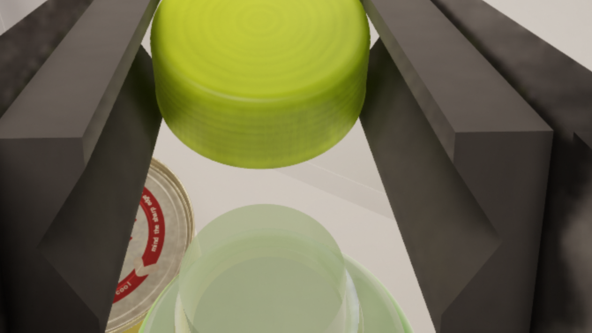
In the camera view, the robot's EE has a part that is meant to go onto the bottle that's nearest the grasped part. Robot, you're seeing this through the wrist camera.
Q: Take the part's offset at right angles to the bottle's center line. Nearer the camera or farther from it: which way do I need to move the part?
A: Nearer the camera.
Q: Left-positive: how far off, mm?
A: -2.9 mm
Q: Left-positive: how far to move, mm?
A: 2.9 mm
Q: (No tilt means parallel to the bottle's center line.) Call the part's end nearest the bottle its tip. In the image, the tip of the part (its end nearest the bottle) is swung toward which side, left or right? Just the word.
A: left
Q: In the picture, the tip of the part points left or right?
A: left
